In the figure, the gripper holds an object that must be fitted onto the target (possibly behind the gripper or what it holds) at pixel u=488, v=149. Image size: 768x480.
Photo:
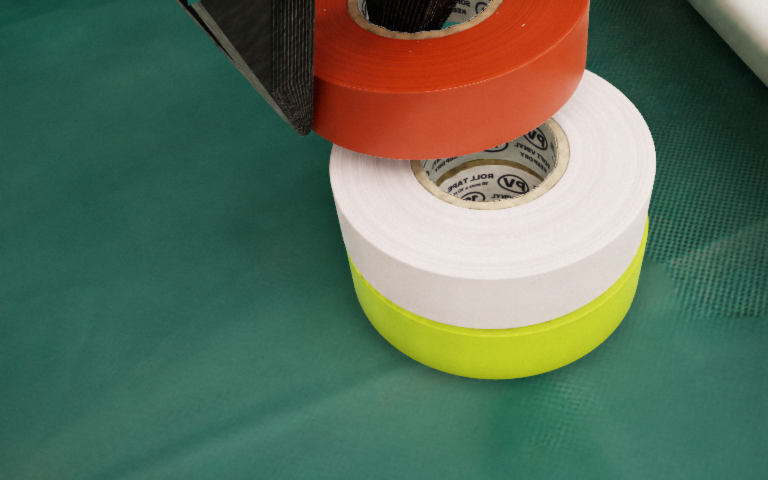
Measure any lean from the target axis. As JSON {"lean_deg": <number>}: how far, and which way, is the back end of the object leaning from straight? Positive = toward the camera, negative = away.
{"lean_deg": -2}
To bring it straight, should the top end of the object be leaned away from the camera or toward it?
Lean it 2 degrees toward the camera.
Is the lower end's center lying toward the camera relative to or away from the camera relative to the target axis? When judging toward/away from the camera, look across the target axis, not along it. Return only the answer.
Away
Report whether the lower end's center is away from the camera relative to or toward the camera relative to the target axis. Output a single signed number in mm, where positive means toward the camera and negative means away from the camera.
-26.5
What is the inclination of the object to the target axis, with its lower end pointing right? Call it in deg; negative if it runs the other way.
2
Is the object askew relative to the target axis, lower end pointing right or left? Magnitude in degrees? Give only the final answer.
Right, 2 degrees
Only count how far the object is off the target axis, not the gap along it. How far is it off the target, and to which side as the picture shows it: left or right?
12.4 mm to the left
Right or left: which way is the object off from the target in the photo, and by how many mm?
Left, 12.4 mm
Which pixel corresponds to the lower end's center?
(432, 59)
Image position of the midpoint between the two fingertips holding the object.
(349, 89)
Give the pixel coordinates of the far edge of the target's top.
(480, 49)
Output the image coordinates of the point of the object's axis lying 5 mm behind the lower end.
(430, 42)
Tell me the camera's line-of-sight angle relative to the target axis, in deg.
46 degrees
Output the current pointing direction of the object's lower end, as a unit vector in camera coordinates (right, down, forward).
[0.13, 0.67, 0.73]
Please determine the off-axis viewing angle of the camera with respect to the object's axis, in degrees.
55 degrees
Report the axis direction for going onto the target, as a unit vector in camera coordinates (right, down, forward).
[0.10, 0.64, 0.76]
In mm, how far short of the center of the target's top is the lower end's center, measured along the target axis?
6.9 mm
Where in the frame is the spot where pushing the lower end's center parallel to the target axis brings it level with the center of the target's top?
(434, 81)
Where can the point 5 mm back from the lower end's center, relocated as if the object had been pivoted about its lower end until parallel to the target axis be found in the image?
(431, 42)
